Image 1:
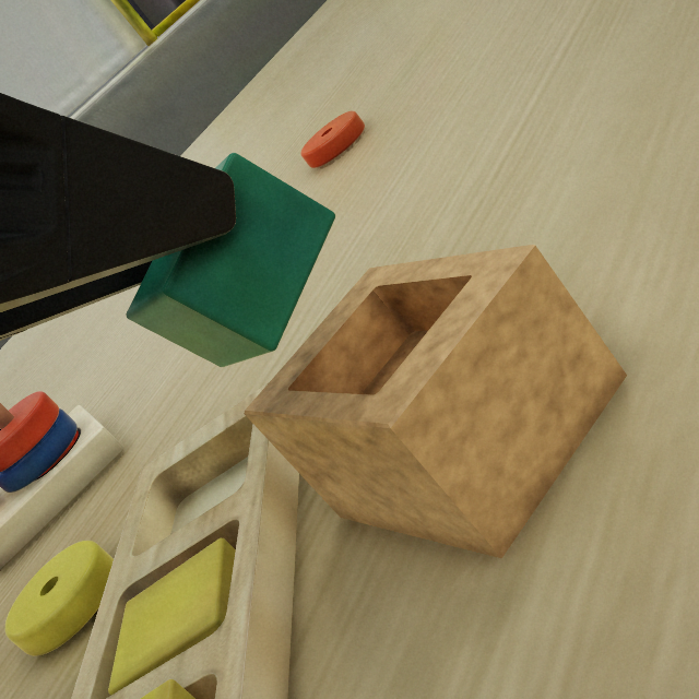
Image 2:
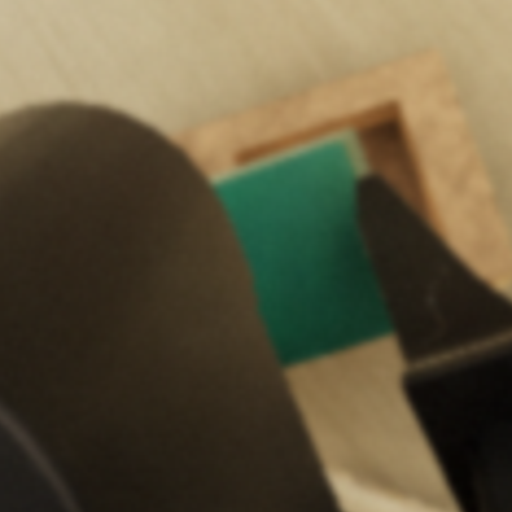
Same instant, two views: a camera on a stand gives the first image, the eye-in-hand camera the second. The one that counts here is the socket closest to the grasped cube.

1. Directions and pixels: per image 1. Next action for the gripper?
Tilt the grasped cube's top 20° to the right, pivoting on its lower end. Shift the grasped cube 10.5 mm to the right and 6.2 mm nearer to the camera. Then slide it straight in.
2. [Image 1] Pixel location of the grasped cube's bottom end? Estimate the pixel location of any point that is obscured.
(278, 295)
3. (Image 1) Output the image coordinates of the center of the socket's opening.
(376, 334)
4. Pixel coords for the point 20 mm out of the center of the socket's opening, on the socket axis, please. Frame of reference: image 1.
(318, 265)
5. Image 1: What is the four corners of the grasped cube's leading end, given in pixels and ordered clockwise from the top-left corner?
(279, 247), (339, 213), (276, 353), (222, 369)
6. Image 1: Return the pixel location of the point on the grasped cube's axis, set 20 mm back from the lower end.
(195, 248)
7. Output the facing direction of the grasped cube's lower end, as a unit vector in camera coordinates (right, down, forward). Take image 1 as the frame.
[0.83, 0.46, 0.33]
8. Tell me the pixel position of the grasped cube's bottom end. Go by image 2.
(296, 240)
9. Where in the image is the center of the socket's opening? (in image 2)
(341, 205)
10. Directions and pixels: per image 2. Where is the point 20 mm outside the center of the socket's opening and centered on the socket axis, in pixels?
(337, 185)
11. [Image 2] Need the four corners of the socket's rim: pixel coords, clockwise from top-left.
(230, 154), (398, 98), (454, 257), (280, 315)
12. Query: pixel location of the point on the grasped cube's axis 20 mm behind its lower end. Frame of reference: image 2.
(279, 263)
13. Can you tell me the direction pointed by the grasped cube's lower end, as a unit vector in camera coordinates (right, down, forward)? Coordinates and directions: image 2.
[0.18, -0.08, 0.98]
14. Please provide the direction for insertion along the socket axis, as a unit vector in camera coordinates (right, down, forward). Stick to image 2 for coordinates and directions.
[0.12, 0.26, 0.96]
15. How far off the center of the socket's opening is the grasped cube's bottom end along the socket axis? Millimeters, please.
18.8 mm
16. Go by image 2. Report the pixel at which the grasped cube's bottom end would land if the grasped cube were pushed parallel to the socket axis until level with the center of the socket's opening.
(303, 254)
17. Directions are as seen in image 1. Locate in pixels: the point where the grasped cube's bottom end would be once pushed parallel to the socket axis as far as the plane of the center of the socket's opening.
(331, 358)
